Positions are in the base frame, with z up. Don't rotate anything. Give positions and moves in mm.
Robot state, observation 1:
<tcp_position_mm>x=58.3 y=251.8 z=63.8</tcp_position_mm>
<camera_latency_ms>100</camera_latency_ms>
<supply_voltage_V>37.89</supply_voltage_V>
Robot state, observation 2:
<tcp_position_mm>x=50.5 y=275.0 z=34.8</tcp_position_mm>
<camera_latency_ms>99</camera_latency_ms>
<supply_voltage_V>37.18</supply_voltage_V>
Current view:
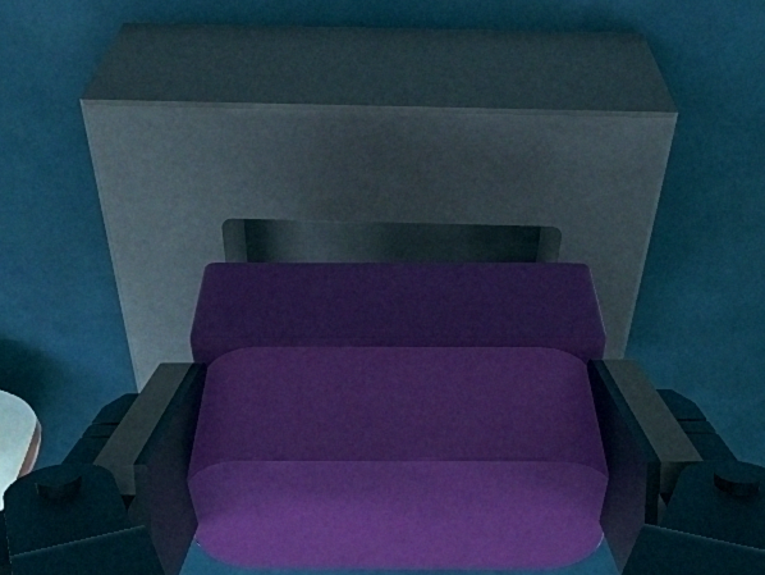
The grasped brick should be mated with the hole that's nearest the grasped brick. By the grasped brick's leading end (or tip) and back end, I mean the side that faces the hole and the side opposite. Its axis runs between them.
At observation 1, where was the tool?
x=58.3 y=251.8 z=63.8

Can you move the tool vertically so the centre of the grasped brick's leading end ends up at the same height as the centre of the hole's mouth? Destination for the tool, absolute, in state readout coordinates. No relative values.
x=50.5 y=275.0 z=8.0

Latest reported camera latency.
99 ms
